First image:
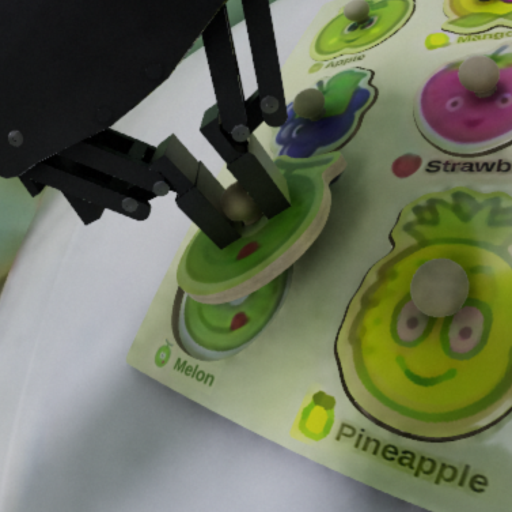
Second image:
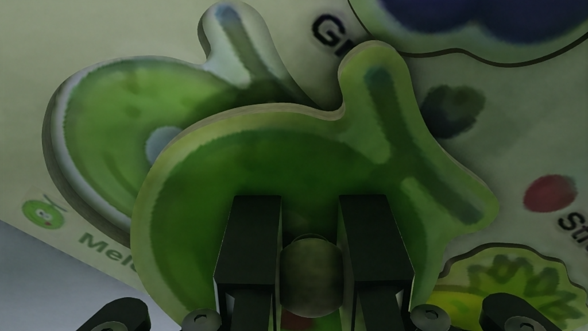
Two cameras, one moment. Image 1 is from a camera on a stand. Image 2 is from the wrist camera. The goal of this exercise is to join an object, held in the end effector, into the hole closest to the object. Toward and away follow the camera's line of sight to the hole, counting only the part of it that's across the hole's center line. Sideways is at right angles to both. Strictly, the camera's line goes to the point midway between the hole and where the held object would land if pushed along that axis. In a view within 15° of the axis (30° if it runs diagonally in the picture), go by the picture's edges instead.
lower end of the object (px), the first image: (262, 220)
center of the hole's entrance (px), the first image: (233, 270)
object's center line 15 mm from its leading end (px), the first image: (233, 183)
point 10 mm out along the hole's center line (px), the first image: (213, 255)
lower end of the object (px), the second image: (310, 220)
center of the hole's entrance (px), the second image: (200, 163)
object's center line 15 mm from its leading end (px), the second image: (314, 277)
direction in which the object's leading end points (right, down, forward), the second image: [0.00, -0.45, 0.89]
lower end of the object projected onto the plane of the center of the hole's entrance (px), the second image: (313, 177)
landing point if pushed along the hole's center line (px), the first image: (284, 239)

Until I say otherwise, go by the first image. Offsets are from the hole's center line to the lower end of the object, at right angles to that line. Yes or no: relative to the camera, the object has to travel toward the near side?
No

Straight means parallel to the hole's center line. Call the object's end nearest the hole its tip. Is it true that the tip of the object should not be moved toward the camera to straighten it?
Yes

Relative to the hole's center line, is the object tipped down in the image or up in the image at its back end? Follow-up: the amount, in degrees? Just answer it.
up, 9°

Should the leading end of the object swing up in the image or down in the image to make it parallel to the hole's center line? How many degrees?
up, 9°

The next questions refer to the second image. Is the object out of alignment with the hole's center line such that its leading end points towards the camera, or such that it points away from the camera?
away

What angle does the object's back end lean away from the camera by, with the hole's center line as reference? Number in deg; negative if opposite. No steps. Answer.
-13
